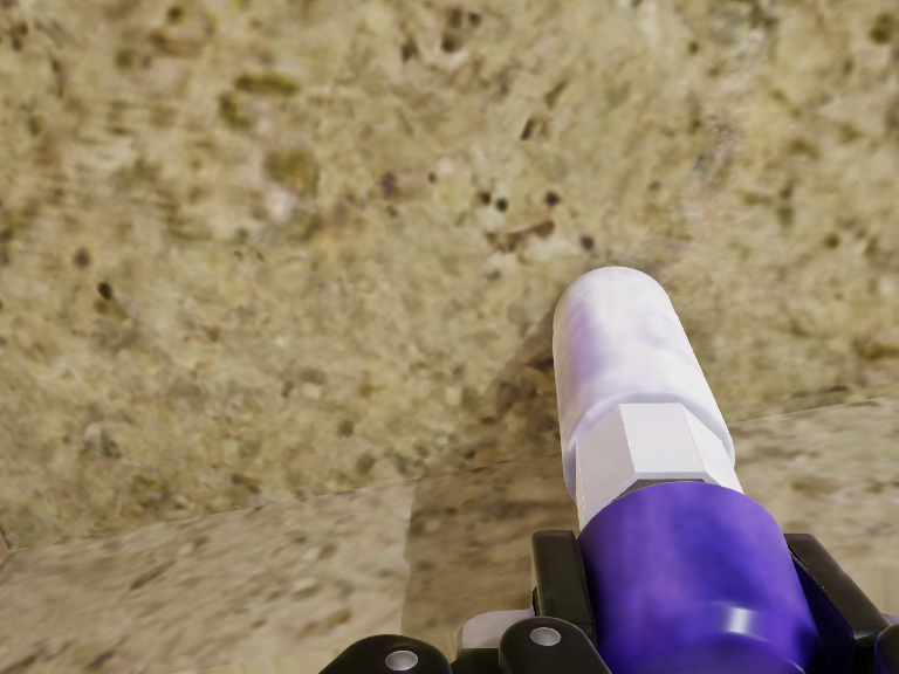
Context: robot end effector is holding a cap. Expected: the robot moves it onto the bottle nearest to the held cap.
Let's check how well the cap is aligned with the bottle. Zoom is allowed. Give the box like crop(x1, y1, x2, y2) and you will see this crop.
crop(490, 364, 800, 674)
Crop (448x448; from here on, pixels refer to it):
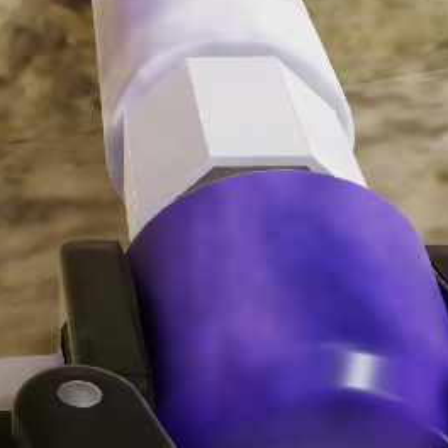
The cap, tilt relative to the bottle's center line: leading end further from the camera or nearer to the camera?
nearer
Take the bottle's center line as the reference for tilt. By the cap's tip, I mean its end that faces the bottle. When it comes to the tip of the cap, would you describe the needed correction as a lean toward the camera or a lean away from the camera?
Away
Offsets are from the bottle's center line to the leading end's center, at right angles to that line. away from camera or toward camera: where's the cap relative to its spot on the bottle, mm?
toward camera, 2 mm
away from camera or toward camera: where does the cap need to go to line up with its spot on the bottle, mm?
away from camera, 2 mm
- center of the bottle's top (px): (257, 257)
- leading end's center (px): (267, 278)
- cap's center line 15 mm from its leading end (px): (291, 379)
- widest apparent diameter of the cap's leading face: 310 px
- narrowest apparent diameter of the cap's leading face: 215 px
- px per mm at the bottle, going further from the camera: 6.8
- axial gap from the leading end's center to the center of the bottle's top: 7 mm
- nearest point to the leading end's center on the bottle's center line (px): (266, 291)
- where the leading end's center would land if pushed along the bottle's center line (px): (258, 244)
